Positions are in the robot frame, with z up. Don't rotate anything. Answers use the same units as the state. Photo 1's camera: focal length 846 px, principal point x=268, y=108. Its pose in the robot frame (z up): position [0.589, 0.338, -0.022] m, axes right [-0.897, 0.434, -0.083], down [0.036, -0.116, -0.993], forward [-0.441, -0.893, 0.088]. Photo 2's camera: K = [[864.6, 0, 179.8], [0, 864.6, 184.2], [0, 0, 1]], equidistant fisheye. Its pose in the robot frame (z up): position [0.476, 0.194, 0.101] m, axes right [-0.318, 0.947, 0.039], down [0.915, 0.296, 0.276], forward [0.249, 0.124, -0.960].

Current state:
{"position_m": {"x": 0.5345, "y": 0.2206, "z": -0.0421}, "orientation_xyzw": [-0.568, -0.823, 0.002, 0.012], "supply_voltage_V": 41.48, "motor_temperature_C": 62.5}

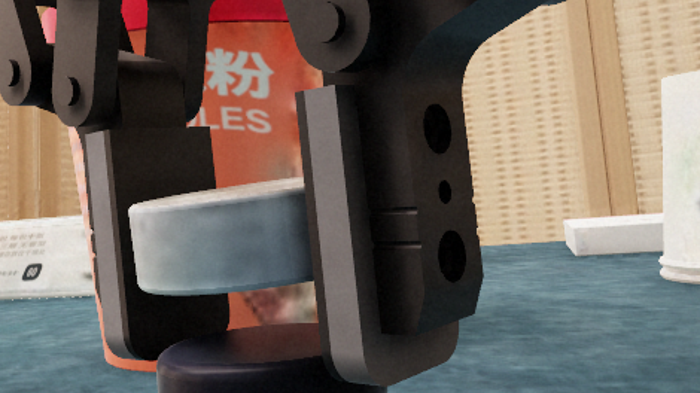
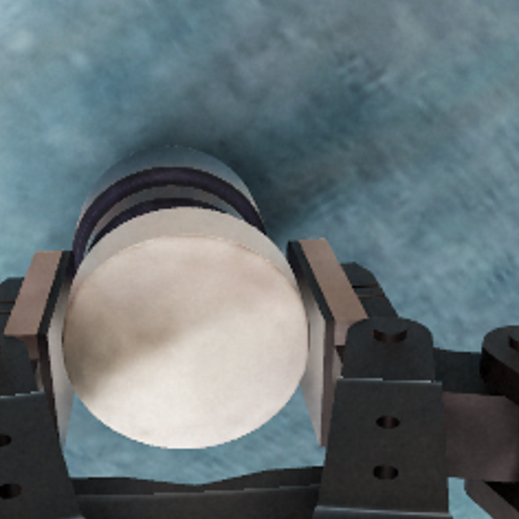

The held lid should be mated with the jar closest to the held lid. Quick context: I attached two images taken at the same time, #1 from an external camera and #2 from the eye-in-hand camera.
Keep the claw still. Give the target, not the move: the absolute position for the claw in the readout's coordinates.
{"x": 0.5345, "y": 0.2206, "z": -0.0421}

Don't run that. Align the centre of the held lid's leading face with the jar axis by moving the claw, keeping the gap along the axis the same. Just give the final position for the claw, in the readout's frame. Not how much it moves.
{"x": 0.5351, "y": 0.2192, "z": -0.0421}
